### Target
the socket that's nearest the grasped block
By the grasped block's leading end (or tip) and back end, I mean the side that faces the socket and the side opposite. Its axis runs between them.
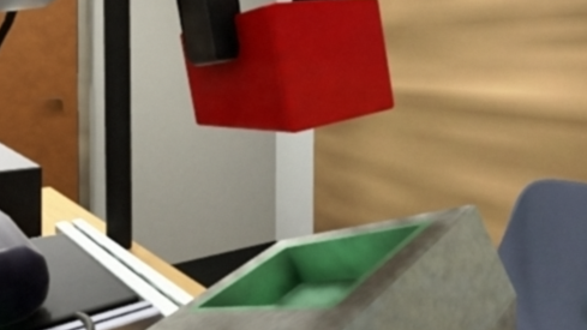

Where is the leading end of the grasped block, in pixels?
(287, 118)
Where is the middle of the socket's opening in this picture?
(302, 268)
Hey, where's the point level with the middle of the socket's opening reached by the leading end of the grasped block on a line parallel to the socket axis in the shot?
(342, 239)
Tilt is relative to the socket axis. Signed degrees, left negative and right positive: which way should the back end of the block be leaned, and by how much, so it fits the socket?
-14.7°
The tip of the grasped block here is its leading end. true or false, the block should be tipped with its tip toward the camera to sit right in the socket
true
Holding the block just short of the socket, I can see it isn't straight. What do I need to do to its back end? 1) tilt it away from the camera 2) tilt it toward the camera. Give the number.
1
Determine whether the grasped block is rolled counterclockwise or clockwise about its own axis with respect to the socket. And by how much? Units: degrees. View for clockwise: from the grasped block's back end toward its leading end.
clockwise, 8.6°
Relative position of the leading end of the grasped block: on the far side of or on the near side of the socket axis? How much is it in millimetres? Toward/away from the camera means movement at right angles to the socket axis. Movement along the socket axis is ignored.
far side, 7 mm
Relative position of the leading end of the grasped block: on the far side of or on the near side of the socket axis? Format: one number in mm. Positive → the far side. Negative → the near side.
7
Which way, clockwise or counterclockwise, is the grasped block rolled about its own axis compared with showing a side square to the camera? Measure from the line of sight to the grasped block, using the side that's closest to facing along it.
counterclockwise
